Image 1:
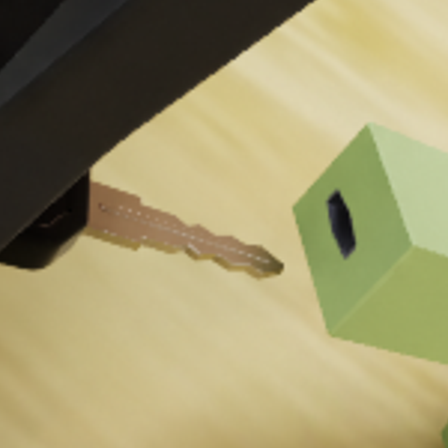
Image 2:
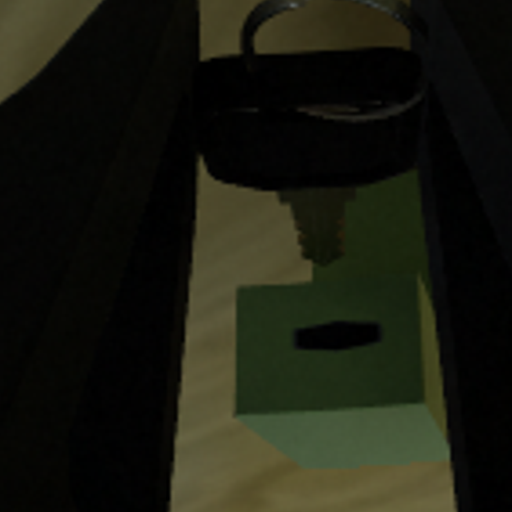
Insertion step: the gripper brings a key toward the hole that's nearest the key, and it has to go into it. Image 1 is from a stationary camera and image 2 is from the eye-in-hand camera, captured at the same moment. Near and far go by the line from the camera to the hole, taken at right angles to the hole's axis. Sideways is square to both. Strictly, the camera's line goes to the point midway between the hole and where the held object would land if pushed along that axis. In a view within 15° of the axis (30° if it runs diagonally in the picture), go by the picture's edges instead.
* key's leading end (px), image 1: (281, 269)
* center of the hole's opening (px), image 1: (341, 223)
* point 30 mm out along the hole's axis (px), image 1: (109, 147)
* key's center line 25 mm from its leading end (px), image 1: (77, 204)
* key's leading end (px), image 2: (323, 260)
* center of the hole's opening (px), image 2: (337, 336)
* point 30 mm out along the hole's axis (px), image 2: (284, 260)
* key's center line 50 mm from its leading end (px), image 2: (300, 35)
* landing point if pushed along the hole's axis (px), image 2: (327, 267)
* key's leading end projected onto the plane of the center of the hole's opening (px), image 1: (300, 274)
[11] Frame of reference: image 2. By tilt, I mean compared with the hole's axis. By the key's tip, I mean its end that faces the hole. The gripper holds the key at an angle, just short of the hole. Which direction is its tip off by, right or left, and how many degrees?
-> Left, 9 degrees
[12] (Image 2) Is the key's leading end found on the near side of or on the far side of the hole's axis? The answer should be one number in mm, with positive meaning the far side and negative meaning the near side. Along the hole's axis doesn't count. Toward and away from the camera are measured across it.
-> 8
